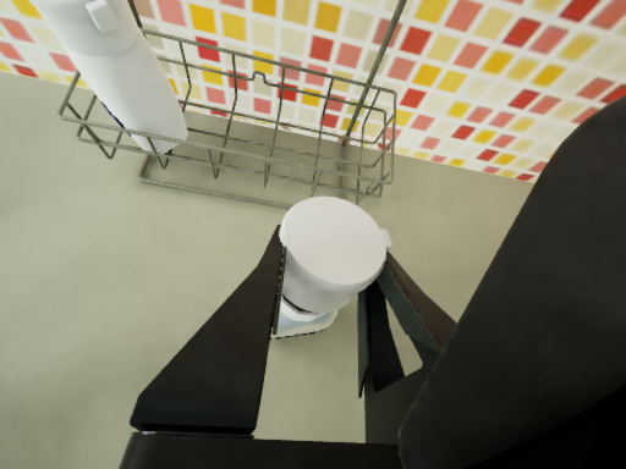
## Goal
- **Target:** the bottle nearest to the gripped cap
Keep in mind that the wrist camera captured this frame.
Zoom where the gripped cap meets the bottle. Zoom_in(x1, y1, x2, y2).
zoom_in(260, 220, 390, 350)
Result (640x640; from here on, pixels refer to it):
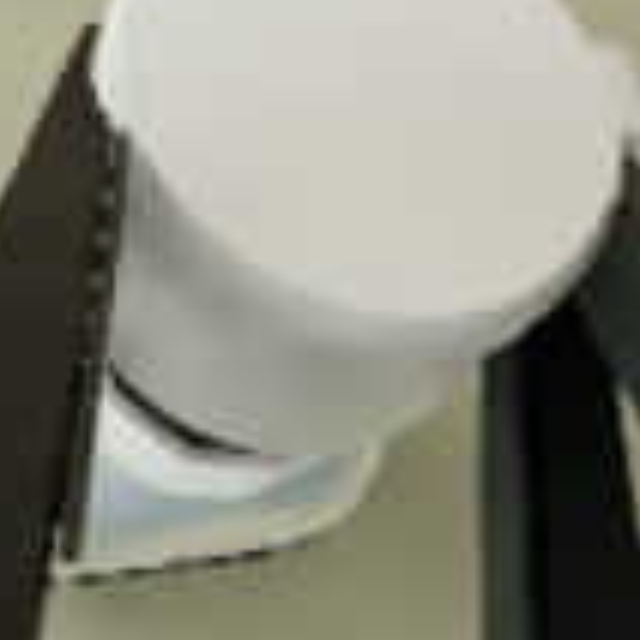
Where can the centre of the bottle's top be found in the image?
(248, 290)
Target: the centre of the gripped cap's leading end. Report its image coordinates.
(278, 249)
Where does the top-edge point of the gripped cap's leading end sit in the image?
(266, 74)
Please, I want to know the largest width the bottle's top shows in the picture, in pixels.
352 px
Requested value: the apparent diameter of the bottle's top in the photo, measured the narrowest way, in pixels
334 px
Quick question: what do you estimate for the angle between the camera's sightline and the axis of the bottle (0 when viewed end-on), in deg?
17°
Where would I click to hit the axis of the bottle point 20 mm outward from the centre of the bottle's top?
(286, 237)
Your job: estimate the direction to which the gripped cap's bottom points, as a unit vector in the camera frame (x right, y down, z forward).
[-0.25, 0.56, 0.79]
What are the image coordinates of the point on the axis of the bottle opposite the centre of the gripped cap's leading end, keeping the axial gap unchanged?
(262, 271)
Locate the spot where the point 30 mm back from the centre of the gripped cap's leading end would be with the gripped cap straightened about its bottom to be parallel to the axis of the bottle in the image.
(351, 148)
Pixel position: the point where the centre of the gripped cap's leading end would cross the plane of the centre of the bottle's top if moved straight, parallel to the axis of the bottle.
(263, 270)
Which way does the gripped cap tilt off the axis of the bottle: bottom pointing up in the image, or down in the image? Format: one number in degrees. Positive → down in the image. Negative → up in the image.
11
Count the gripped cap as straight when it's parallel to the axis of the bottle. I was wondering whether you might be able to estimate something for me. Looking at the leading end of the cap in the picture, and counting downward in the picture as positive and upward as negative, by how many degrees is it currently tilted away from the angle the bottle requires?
+11°
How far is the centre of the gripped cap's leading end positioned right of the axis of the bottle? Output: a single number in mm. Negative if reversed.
2
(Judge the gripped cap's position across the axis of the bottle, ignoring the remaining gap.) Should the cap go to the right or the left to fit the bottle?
It should go to the left.
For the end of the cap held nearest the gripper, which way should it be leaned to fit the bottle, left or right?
left
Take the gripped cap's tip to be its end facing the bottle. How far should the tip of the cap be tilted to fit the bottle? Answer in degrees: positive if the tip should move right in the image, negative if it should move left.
+4°
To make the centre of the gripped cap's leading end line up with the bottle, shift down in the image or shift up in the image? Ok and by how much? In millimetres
down, 2 mm
